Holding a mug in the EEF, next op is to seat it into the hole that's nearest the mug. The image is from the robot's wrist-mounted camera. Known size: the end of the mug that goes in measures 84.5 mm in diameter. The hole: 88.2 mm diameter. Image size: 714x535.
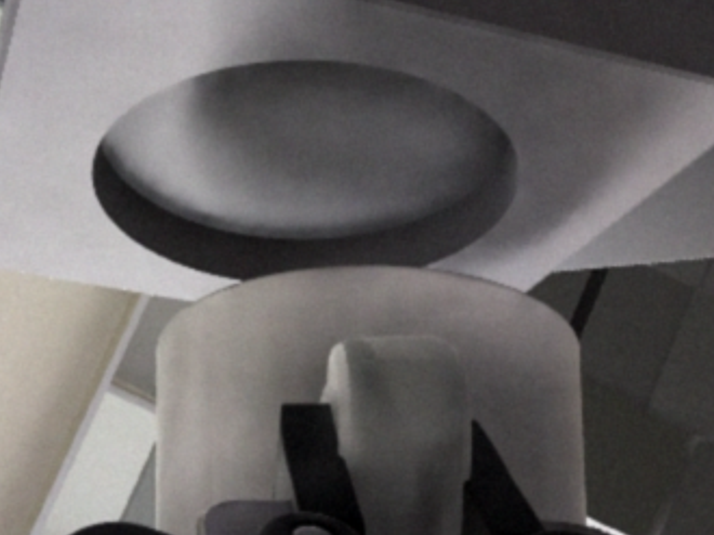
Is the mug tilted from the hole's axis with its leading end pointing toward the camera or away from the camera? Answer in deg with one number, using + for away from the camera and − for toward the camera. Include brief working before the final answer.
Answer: Leading end at (362, 355)
30 mm back along its center line: (364, 500)
If it were straight, that would be at (365, 500)
The difference has a component of 0.5 px away from the camera
At about 1.49 px/mm, that's 0.5 / 1.49 = 0.3 mm
Its rear end leans asin(0.3 / 30) = 1° that way, so its leading end points toward the camera
Final answer: -1
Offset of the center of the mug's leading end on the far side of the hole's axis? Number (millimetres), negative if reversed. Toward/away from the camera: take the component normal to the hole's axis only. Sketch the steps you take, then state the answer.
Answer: Leading end at (362, 355), hole at (301, 190)
Gap along the axis ≈ 32.1 mm
Pushed straight in, it lands at (359, 219)
Its miss has a component of 29.0 px away from the camera
Scale that way ≈ 2.39 px/mm
Offset = 29.0 / 2.39 = 12.1 mm
Final answer: 12.1
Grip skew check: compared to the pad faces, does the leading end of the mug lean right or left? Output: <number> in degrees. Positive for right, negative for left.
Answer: 0
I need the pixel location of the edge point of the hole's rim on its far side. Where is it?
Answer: (306, 285)
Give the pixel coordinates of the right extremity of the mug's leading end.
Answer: (576, 356)
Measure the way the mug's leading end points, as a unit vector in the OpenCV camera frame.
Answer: [0.05, -0.89, 0.45]
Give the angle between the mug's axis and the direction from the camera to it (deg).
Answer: 68°
